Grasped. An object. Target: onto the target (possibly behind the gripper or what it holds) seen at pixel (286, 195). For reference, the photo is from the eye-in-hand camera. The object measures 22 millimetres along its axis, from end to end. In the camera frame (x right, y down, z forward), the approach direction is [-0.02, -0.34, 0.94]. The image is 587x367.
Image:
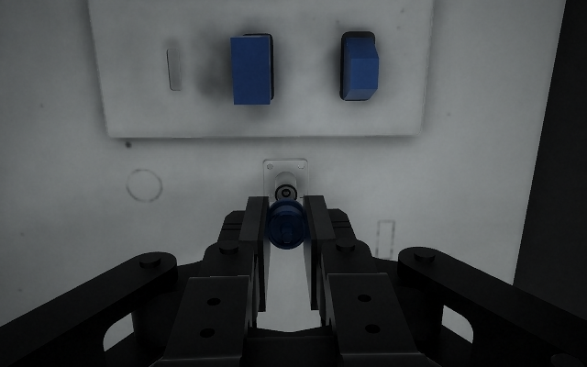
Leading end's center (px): (286, 217)
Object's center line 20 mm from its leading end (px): (286, 235)
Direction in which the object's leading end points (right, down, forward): [-0.02, -0.21, 0.98]
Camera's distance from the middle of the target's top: 16.8 cm
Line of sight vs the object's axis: 16°
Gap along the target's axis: 7.9 mm
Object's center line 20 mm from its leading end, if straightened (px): (287, 243)
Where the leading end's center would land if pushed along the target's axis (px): (286, 208)
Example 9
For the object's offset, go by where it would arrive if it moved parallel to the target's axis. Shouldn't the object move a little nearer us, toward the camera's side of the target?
Yes
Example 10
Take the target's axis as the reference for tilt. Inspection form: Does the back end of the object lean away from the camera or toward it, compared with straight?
The back end leans 8° toward the camera.
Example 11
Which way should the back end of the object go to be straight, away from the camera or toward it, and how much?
Away from the camera, 8 degrees.
